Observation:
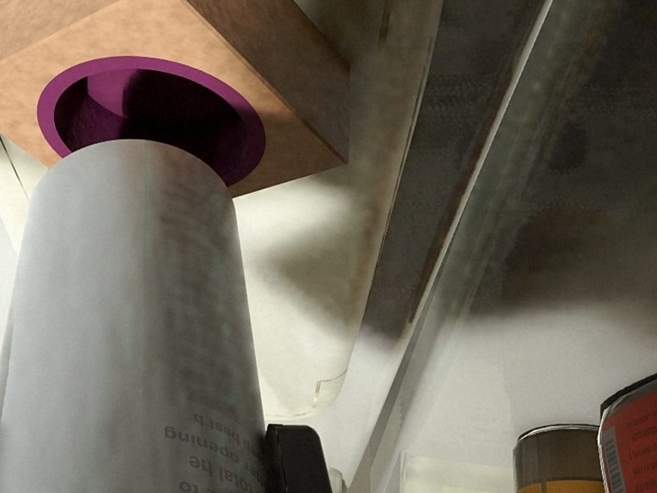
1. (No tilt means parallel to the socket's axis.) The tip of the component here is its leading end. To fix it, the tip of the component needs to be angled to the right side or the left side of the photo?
It needs to be angled to the right side.
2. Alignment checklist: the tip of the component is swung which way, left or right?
left
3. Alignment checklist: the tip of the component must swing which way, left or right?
right
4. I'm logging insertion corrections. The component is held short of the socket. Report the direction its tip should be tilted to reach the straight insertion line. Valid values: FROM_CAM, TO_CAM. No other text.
TO_CAM
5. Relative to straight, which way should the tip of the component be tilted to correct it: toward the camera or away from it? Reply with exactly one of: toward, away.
toward
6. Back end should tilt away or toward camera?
away
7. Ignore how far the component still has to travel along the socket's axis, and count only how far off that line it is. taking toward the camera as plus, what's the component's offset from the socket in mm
+6.3 mm
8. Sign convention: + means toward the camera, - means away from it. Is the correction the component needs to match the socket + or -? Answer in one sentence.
The correction is -.
